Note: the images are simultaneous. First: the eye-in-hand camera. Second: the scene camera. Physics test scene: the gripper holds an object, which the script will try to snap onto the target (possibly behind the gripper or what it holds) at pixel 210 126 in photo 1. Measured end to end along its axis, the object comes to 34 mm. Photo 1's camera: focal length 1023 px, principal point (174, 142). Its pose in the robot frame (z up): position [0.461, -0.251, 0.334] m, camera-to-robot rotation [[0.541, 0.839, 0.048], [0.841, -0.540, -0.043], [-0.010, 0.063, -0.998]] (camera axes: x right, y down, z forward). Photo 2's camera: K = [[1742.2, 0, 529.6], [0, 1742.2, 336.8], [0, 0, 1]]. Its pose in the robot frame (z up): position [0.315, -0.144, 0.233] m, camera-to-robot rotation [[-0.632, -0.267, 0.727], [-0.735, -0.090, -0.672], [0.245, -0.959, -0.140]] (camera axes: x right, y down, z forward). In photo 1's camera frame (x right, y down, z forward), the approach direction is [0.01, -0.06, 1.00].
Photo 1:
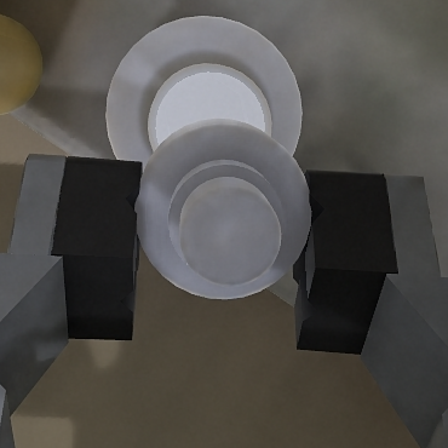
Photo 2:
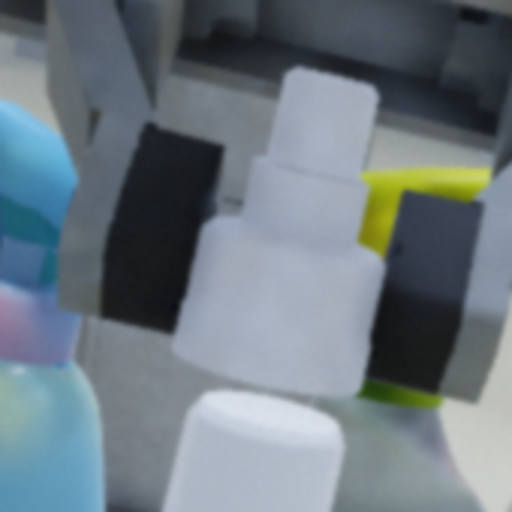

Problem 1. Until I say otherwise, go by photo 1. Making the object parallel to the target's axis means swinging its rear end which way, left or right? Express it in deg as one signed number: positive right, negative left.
0
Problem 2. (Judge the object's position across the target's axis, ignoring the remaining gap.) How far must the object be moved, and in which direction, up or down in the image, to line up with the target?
10 mm up
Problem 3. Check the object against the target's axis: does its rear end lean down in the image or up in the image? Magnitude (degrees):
0°
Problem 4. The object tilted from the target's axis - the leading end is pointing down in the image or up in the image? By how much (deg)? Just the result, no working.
0°
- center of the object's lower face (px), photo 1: (218, 198)
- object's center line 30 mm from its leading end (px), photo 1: (229, 232)
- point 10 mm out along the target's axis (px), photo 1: (212, 130)
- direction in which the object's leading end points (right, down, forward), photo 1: [0.01, -0.07, 1.00]
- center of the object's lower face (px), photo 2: (267, 368)
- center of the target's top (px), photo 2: (270, 411)
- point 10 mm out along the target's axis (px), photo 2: (291, 323)
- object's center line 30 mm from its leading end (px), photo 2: (326, 111)
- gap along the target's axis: 3 mm
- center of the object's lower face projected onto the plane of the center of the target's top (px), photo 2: (262, 391)
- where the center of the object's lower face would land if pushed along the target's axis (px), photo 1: (218, 195)
